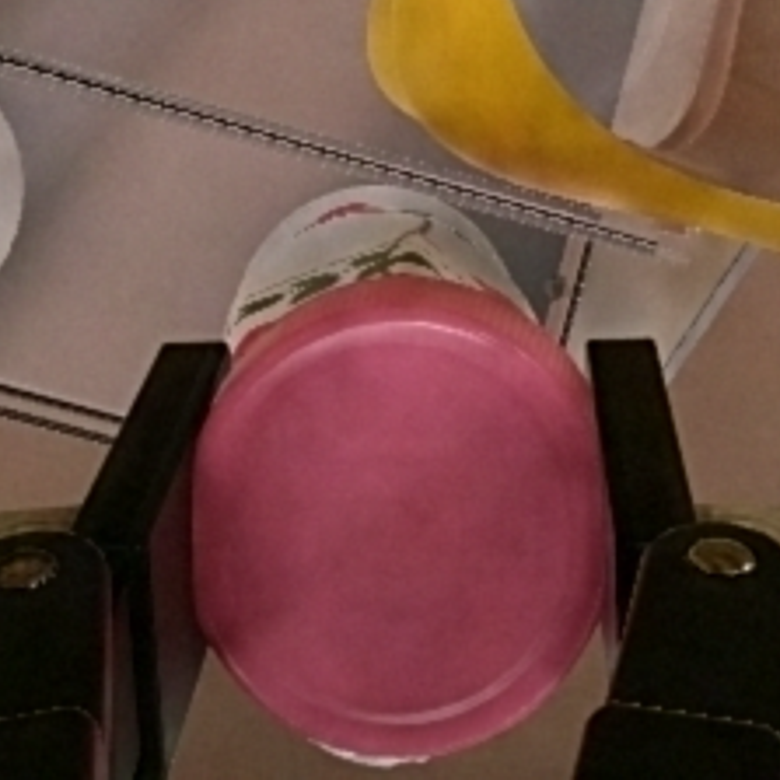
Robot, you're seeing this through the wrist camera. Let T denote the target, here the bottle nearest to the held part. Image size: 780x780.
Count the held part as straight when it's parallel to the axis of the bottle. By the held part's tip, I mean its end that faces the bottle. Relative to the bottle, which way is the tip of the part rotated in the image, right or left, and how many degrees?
Right, 6 degrees
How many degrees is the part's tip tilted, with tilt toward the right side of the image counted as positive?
6°
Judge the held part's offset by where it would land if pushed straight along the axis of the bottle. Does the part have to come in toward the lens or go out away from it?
out
